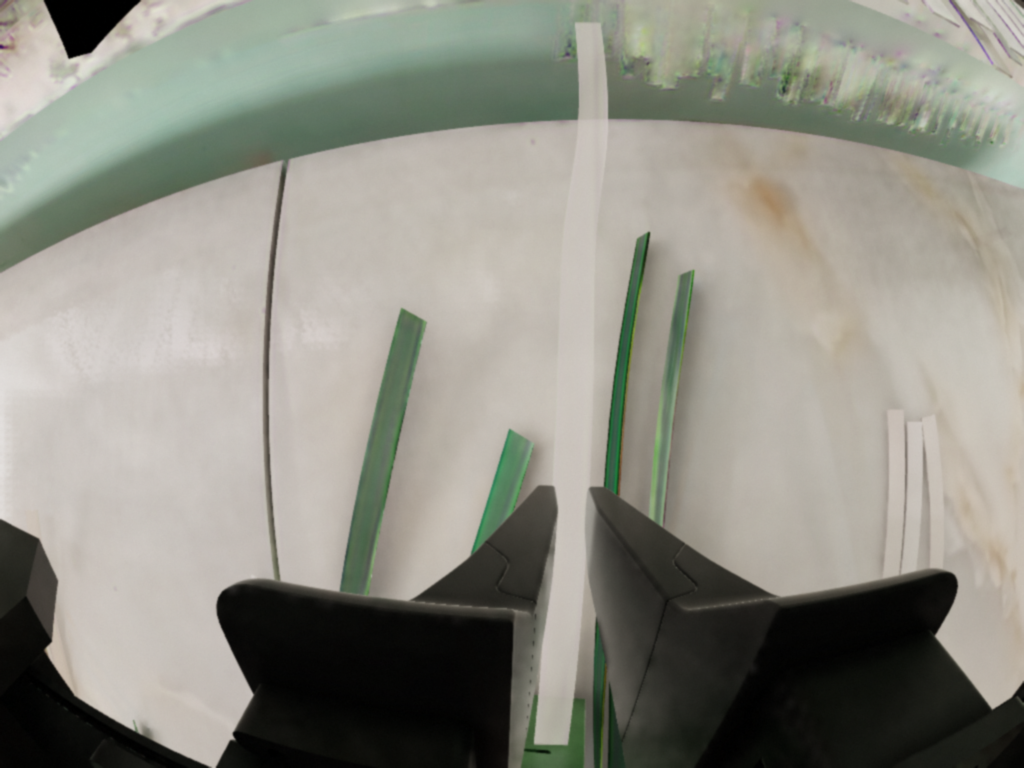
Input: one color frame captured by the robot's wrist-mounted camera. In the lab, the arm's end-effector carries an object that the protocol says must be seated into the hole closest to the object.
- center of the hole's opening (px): (531, 750)
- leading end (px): (550, 744)
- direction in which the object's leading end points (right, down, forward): [-0.08, 0.99, -0.13]
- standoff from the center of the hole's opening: 0.0008 m
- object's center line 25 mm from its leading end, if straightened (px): (559, 665)
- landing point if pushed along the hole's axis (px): (550, 746)
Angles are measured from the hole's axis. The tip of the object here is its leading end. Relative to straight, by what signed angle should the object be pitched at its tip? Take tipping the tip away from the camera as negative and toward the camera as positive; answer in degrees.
+2°
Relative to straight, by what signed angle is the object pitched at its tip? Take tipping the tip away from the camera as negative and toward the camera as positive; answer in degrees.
-2°
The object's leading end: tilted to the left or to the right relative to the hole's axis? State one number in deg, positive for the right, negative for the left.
-1
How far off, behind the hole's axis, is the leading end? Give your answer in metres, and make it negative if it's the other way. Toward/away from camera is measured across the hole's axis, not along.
0.0025
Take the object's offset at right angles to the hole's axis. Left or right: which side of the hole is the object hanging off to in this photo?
right
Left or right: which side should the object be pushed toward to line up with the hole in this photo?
left
